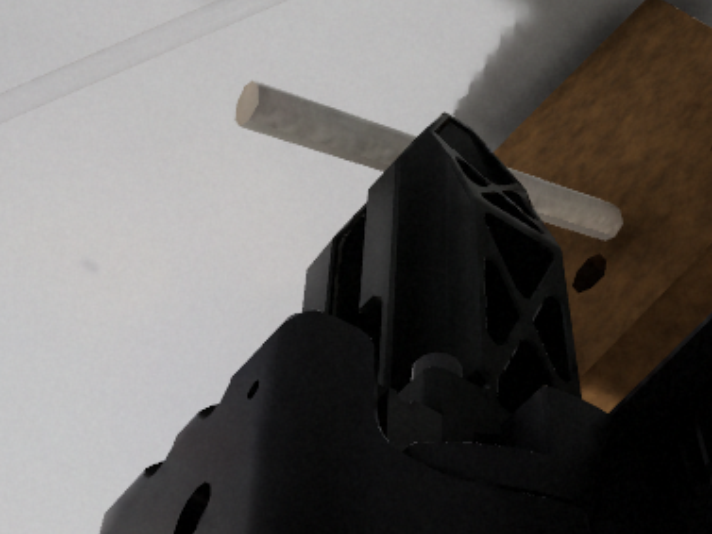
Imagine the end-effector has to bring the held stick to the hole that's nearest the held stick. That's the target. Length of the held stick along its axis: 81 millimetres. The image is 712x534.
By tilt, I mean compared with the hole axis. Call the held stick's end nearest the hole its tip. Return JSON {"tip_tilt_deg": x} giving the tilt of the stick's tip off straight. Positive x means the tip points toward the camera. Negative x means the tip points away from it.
{"tip_tilt_deg": -18}

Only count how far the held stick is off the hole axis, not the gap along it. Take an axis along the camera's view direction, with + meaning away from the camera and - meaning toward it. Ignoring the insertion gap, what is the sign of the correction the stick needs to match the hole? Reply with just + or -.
-

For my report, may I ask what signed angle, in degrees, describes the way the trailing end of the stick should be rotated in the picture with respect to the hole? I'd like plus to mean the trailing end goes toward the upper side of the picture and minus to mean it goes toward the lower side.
+18°

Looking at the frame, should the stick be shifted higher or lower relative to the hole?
Lower

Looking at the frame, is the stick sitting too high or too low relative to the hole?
Too high
